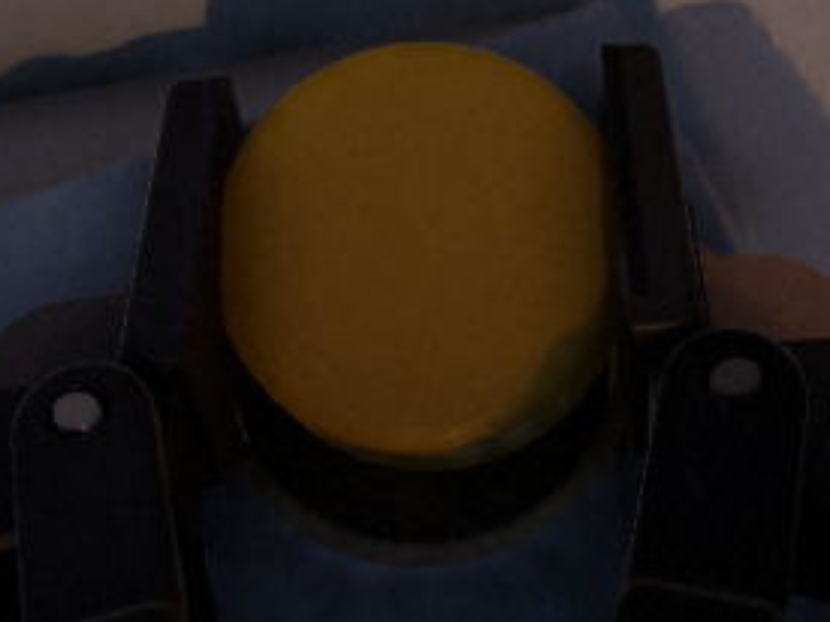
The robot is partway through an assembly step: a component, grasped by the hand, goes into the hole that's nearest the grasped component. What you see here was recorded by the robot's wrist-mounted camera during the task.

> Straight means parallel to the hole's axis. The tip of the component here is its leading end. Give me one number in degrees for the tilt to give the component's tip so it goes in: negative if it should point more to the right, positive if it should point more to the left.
+4°
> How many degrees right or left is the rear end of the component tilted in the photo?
4° left.
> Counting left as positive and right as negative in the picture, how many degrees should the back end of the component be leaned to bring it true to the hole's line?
-4°
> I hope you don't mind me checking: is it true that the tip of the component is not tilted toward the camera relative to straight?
Yes
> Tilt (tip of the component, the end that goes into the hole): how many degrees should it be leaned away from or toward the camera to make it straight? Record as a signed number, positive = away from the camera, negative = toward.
-5°
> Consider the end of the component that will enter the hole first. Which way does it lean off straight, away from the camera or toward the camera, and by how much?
Away from the camera, 5°
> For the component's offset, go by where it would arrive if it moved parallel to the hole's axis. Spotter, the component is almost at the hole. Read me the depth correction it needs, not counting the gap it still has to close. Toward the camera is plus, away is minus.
+6 mm
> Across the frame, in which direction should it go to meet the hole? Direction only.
left
